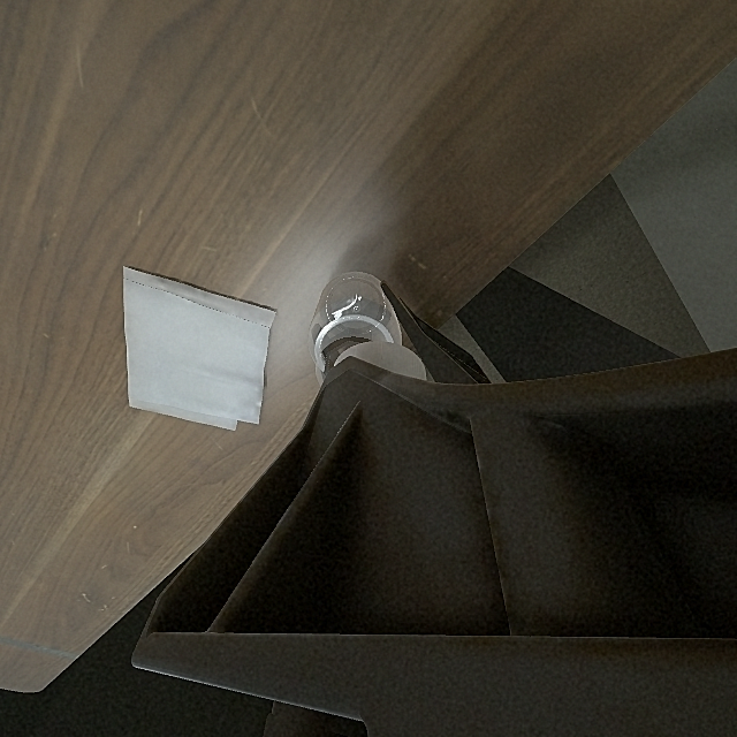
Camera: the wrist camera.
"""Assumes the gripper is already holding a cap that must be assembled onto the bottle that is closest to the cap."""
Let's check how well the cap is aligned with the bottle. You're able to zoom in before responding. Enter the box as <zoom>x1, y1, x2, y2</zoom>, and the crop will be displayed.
<zoom>280, 280, 450, 450</zoom>
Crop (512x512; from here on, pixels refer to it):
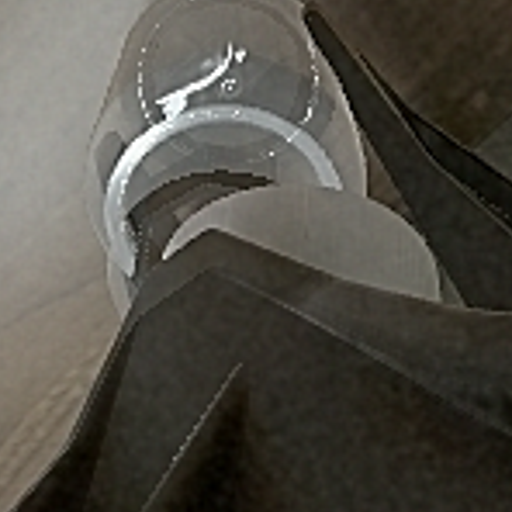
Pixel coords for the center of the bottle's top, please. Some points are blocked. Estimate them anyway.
x=223, y=266
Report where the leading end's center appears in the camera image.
x=297, y=290
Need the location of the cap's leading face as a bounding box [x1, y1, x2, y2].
[159, 182, 438, 376]
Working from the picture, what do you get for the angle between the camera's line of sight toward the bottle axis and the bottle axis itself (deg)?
30 degrees
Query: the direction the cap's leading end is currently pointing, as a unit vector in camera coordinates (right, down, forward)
[0.06, -0.70, 0.71]
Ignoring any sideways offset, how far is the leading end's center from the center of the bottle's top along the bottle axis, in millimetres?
7.1 mm
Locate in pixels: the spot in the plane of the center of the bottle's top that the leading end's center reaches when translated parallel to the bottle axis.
x=295, y=263
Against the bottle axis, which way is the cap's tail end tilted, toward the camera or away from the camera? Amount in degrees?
Away, 14 degrees
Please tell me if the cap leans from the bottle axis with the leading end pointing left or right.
Right
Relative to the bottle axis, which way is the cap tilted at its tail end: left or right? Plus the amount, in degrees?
Left, 5 degrees
